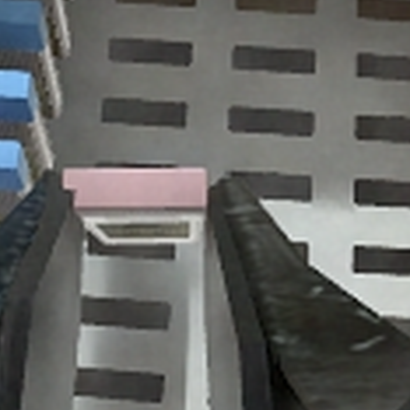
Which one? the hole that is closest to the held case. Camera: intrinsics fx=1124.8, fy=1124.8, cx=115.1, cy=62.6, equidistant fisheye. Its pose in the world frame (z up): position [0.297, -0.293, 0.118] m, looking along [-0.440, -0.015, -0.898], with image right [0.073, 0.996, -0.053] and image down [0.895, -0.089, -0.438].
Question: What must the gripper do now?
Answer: Swing the held case's rear end 13 degrees further from the camera, pivoting on its bottom. Turn it 5 degrees clockwise, as seen from its rear end. Move the held case 4 mm to the left. Then slide it straight in.

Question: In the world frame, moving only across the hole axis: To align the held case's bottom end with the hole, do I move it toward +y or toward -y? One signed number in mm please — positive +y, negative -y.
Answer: -4

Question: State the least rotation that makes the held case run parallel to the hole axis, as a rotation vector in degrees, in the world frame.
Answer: [-2, -13, 0]

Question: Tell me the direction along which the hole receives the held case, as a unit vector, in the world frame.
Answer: [0.00, 0.00, -1.00]

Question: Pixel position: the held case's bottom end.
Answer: [151, 229]

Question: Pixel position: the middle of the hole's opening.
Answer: [131, 243]

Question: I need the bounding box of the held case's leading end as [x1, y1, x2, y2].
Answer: [103, 215, 199, 244]

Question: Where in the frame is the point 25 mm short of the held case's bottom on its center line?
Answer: [147, 219]

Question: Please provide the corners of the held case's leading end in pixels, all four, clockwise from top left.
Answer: [103, 216], [199, 215], [199, 243], [103, 244]

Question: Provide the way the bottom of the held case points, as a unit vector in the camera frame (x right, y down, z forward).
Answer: [0.06, 0.22, 0.97]

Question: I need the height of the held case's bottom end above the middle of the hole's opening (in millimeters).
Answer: 8

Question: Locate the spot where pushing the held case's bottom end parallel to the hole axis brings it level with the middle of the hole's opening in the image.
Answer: [152, 242]
